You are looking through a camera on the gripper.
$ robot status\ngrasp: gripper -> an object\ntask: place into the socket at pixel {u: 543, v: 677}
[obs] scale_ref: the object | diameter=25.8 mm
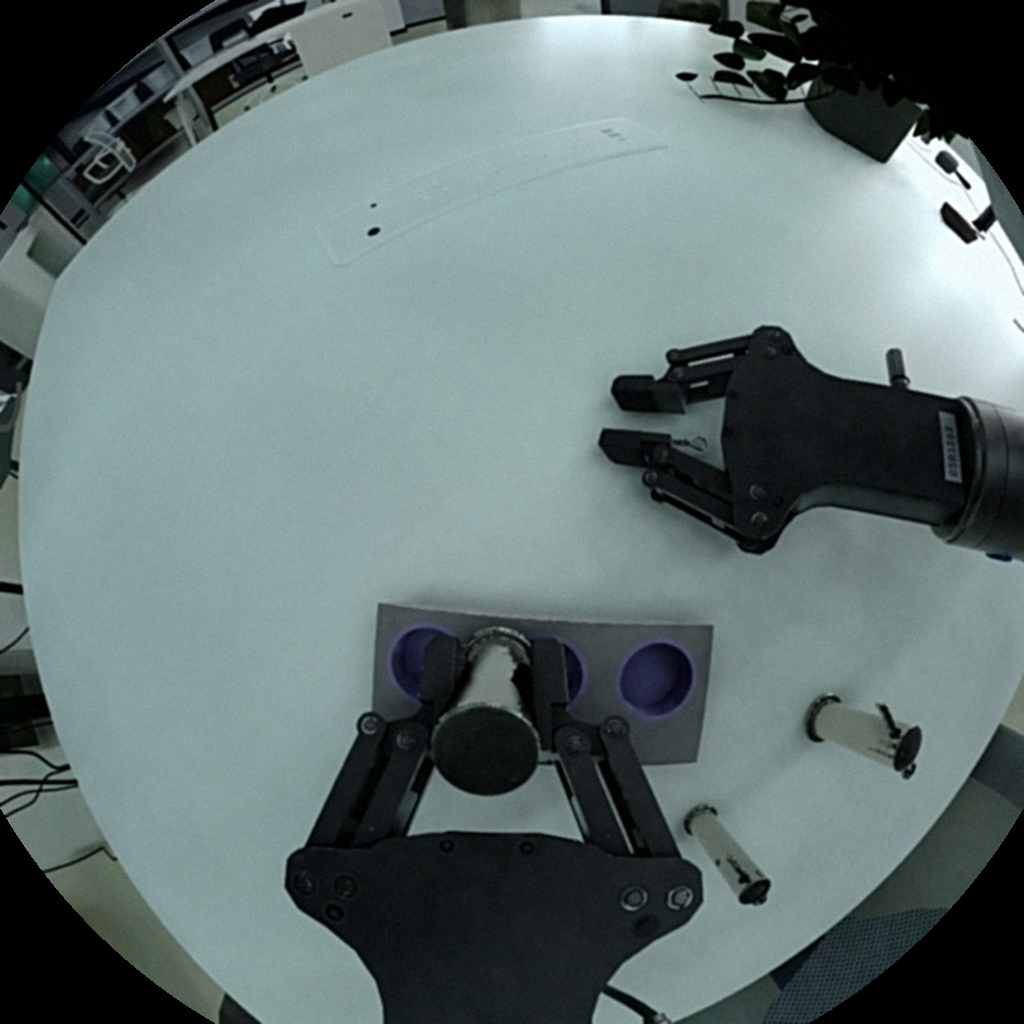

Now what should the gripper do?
Tilt the object's tail end 3 deg to the left and 4 deg toward the top of the picture, pivoting on its leading end. Move the object 14.7 mm to the right and 5.5 mm toward the bottom of the picture. Then push it straight in.
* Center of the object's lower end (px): (498, 664)
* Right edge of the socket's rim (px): (582, 676)
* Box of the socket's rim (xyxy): [504, 638, 582, 713]
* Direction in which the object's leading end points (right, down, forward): [0.01, 0.12, 0.99]
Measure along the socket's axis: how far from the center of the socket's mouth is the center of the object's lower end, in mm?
Can't tell exactly from nearly end-on: roughly 4 to 19 mm. A side view would help.
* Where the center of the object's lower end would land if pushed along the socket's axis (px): (500, 661)
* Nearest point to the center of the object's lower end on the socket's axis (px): (543, 681)
